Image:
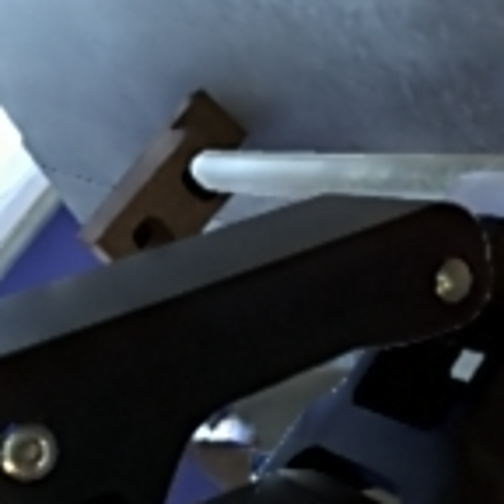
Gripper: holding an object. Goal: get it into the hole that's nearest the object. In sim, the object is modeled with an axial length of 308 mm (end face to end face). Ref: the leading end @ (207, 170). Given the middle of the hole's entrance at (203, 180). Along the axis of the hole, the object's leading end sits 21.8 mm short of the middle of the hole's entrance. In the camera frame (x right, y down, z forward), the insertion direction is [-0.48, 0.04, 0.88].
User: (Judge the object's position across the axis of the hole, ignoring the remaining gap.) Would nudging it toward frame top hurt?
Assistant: Yes
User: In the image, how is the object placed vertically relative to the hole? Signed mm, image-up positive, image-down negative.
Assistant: +2.8 mm
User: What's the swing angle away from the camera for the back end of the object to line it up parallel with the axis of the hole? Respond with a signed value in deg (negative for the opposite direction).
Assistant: -6
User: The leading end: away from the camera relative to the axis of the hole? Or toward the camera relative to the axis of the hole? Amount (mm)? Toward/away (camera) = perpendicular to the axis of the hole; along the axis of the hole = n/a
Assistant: Toward, 5.1 mm
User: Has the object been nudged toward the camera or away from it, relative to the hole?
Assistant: Toward it
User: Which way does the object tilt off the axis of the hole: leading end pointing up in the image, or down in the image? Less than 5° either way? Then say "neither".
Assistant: neither
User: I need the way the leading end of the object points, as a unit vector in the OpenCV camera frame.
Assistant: [-0.57, 0.02, 0.82]
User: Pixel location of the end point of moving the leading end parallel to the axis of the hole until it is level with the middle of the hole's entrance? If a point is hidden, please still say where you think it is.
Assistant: (187, 171)
